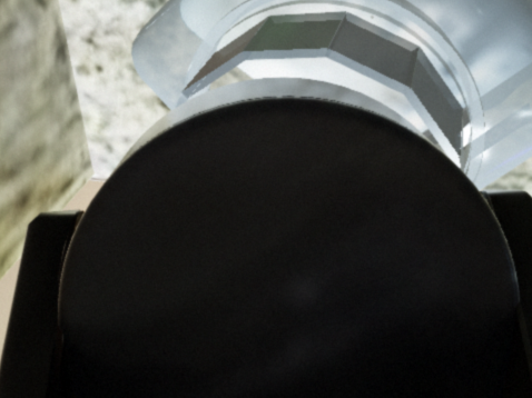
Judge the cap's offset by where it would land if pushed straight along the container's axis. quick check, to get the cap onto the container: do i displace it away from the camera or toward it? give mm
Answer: toward the camera, 3.5 mm

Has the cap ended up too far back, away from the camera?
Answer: Yes

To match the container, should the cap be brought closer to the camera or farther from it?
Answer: Closer

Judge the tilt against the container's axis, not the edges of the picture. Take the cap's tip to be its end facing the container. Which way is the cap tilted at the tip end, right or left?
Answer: Left

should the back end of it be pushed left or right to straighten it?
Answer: left

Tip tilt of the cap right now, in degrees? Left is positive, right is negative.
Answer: +9°

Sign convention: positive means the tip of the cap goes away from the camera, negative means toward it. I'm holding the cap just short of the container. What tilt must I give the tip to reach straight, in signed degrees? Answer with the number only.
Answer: -23

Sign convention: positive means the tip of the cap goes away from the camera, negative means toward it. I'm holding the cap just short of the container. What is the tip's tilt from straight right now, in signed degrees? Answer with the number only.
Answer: 23

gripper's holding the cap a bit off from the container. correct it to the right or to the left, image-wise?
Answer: to the left

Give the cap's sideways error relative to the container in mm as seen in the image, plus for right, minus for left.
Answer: +1.4 mm

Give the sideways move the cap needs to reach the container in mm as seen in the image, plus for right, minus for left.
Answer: -1.4 mm
